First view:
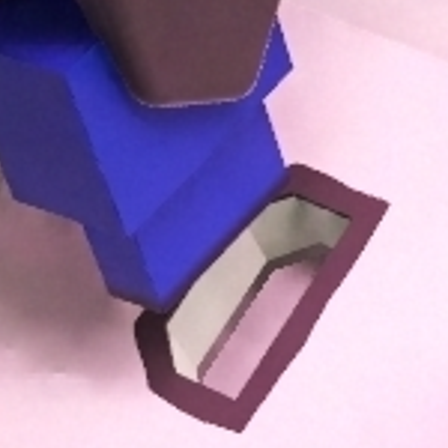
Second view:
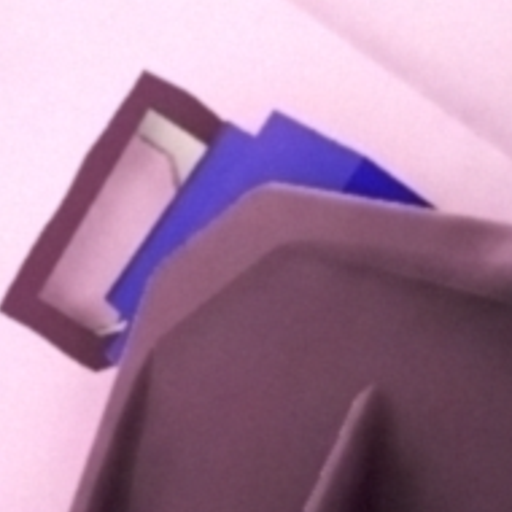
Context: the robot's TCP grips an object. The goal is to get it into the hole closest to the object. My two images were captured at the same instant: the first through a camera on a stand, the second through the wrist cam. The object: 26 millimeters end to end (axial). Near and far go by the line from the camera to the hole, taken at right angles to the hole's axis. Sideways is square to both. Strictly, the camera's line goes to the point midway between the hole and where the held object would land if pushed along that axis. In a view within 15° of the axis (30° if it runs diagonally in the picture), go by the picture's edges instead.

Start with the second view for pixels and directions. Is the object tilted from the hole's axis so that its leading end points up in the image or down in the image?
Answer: up
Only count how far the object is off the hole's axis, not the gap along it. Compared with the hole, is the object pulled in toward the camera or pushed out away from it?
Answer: Pushed out
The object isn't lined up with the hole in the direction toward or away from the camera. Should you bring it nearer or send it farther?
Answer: Nearer
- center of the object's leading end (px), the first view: (191, 234)
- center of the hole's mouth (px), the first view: (247, 286)
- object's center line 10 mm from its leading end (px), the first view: (157, 139)
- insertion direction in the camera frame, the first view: [0.28, 0.49, 0.82]
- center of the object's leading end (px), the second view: (203, 233)
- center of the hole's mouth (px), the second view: (143, 229)
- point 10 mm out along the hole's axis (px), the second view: (186, 221)
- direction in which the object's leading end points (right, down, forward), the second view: [-0.43, -0.10, 0.90]
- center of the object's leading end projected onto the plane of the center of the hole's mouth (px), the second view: (169, 239)
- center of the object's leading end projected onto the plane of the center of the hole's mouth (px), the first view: (221, 281)
